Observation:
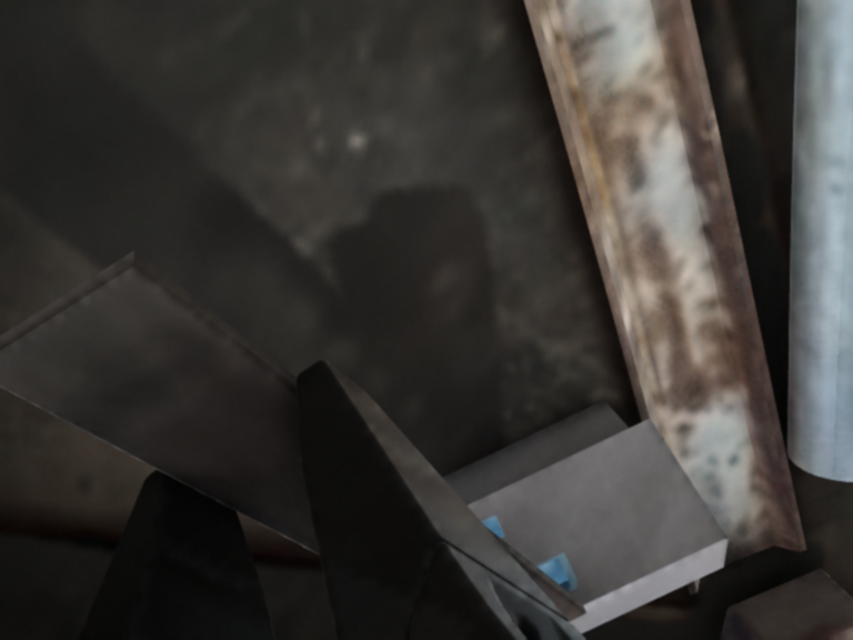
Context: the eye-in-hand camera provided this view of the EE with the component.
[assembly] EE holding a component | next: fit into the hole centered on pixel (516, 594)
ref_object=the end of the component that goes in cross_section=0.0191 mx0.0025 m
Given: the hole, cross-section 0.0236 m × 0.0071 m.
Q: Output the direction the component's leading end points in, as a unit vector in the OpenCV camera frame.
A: [0.50, 0.56, 0.66]
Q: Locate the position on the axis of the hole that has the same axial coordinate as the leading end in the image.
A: [510, 586]
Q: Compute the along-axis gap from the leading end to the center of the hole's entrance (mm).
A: 7 mm
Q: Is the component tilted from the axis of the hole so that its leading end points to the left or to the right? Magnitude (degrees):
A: Right, 13 deg
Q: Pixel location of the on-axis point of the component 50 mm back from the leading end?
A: [421, 545]
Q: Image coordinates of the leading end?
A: [545, 630]
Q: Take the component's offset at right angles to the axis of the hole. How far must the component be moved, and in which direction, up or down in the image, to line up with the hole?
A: 9 mm up
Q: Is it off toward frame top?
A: No
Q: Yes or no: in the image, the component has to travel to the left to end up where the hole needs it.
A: Yes
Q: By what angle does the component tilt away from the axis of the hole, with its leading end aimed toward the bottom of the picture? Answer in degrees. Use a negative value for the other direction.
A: 5
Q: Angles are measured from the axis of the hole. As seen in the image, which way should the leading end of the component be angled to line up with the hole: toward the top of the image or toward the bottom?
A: top
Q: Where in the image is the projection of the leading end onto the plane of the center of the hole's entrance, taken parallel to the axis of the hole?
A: [551, 637]
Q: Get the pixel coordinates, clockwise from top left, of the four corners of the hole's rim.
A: [463, 602], [557, 557], [572, 587], [474, 633]
